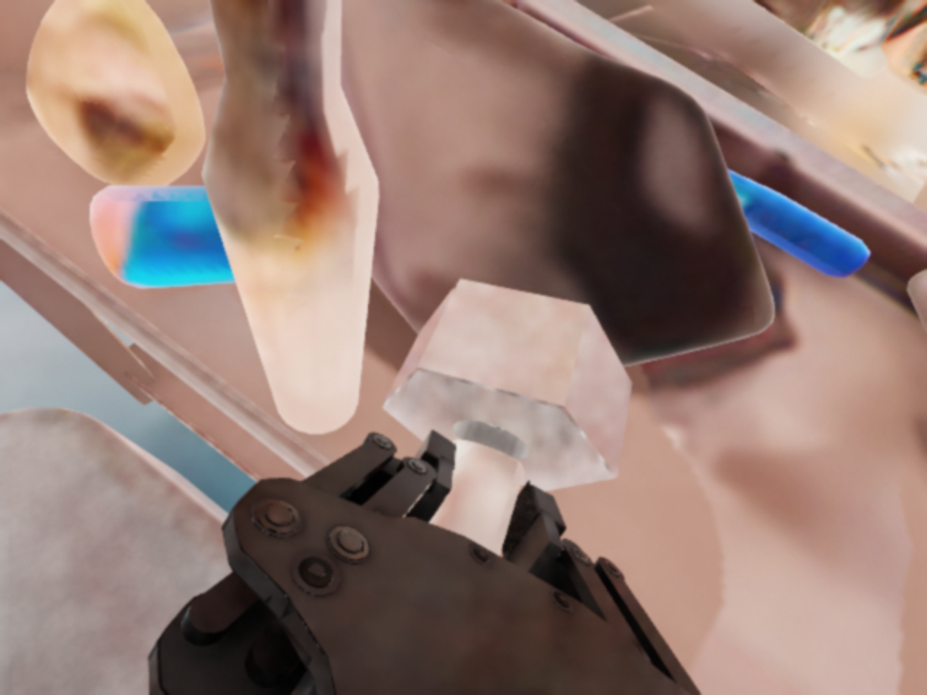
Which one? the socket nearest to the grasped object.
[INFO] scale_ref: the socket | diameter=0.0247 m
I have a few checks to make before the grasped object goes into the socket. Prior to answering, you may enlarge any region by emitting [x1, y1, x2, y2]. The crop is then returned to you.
[390, 370, 590, 570]
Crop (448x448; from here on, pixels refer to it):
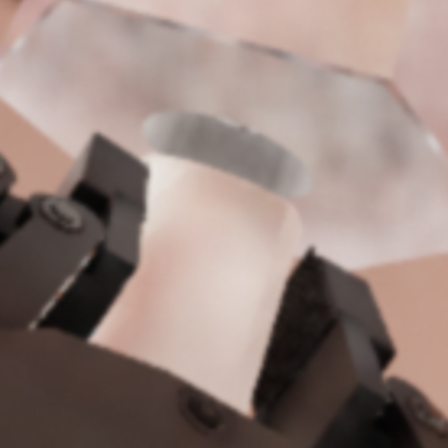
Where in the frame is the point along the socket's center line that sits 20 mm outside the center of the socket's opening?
(178, 297)
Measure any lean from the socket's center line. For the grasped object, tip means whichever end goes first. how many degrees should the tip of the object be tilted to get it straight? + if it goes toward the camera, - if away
-11°
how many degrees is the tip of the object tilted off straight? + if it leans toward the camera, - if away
+11°
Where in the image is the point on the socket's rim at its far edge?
(215, 186)
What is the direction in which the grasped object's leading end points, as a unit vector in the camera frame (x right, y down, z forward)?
[0.34, -0.87, 0.35]
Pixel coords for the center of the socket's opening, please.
(225, 157)
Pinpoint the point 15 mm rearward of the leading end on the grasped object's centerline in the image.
(183, 294)
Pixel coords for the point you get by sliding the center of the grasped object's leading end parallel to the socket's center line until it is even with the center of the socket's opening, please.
(229, 157)
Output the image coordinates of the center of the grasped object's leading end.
(220, 184)
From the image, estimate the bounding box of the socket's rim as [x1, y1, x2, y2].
[142, 111, 311, 199]
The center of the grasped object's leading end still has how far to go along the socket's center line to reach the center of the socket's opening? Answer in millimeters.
4.1 mm
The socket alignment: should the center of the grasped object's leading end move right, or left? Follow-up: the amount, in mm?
0.5 mm left
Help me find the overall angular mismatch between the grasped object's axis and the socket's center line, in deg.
11
